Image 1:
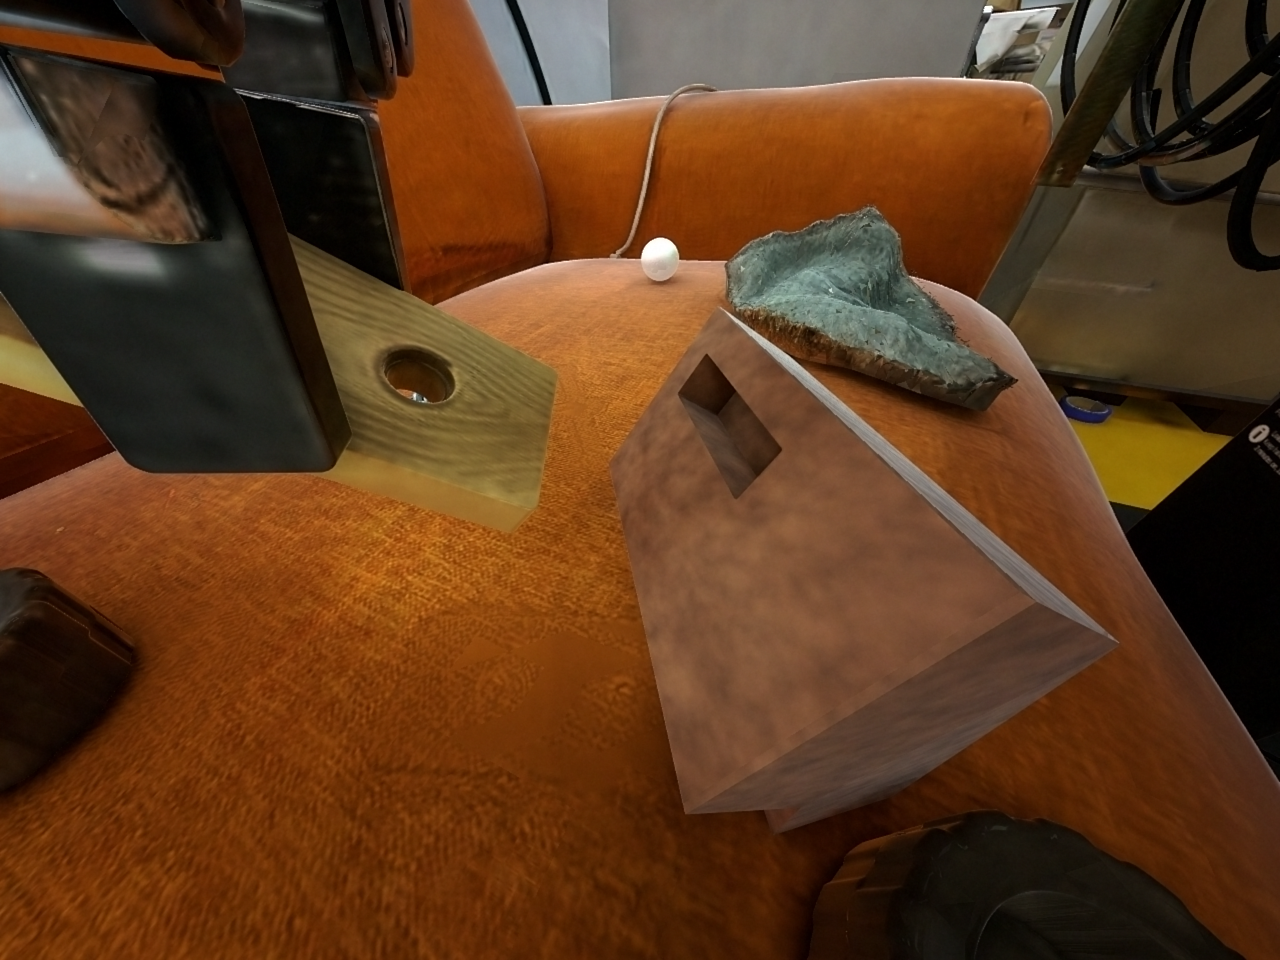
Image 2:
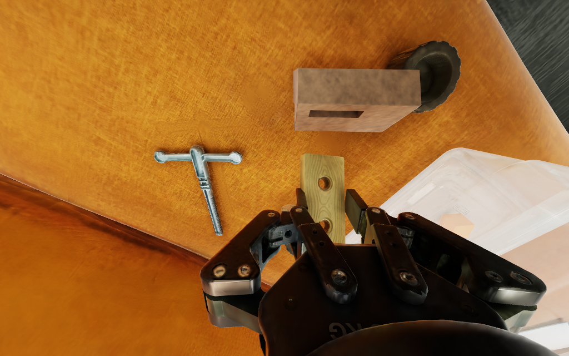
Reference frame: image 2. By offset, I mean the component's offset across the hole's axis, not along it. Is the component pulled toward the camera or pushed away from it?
pushed
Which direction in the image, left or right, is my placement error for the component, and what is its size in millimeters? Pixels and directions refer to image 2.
Left, 10.7 mm
